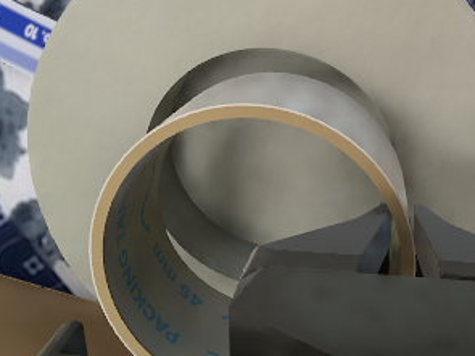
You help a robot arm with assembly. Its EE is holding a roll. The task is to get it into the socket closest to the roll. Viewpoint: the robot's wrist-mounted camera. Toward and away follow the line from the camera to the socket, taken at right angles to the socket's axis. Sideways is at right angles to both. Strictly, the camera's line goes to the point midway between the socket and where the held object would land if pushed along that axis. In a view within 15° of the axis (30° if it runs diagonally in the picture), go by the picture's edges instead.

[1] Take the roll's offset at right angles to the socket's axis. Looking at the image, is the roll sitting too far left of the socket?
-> No
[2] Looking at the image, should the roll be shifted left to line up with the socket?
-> Yes
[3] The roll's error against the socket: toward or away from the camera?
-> Away
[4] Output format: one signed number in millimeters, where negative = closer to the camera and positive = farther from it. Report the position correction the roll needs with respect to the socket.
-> -4.3
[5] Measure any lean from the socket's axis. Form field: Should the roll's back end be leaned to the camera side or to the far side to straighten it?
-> The back end should be leaned 5° to the far side.
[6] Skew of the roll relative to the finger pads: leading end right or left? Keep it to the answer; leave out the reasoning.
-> Left
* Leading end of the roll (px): [275, 199]
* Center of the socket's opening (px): [269, 174]
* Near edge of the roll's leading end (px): [324, 82]
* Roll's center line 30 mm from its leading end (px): [259, 239]
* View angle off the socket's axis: 26 degrees
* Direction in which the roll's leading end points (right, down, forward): [0.06, -0.21, 0.98]
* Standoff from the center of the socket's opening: 6.4 mm
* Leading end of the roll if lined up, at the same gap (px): [265, 182]
